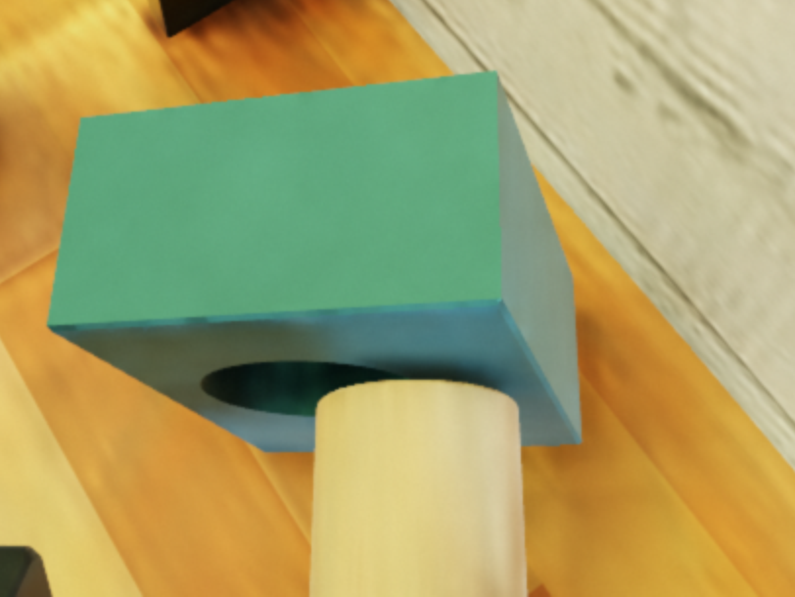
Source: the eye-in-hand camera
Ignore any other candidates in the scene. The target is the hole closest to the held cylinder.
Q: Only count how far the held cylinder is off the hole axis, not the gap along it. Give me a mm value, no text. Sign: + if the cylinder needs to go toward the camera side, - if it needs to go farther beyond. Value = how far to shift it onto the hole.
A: -5.8
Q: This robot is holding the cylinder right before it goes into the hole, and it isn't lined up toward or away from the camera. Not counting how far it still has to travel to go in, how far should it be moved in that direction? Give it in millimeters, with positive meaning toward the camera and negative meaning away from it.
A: -5.8 mm
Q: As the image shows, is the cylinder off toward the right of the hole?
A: Yes
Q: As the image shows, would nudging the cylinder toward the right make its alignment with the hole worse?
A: Yes
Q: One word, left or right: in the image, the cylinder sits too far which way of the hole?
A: right
